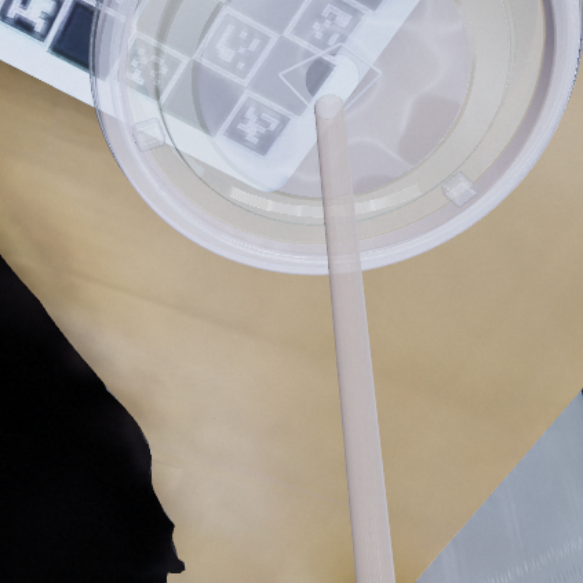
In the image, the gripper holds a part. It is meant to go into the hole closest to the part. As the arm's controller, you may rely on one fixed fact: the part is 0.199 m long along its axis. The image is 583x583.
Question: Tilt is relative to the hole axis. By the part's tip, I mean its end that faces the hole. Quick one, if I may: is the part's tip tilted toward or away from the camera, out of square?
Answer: Toward
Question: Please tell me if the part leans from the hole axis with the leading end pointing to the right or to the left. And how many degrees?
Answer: 1° right
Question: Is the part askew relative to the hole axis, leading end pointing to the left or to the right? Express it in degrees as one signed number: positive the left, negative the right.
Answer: -1
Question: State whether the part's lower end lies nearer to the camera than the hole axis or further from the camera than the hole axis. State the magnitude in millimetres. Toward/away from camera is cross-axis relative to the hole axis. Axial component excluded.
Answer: 2.9 mm nearer
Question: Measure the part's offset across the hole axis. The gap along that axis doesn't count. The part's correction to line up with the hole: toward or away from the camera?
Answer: Away
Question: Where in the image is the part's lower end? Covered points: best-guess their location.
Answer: (328,106)
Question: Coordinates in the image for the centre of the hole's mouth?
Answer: (326,85)
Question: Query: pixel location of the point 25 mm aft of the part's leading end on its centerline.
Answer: (337,192)
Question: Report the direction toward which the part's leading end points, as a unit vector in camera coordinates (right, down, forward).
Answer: [0.02, -0.84, 0.55]
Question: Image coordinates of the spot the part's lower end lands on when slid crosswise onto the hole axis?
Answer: (331,119)
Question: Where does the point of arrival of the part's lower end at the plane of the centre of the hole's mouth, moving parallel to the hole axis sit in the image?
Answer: (324,72)
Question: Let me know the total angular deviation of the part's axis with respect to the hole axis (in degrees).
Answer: 9
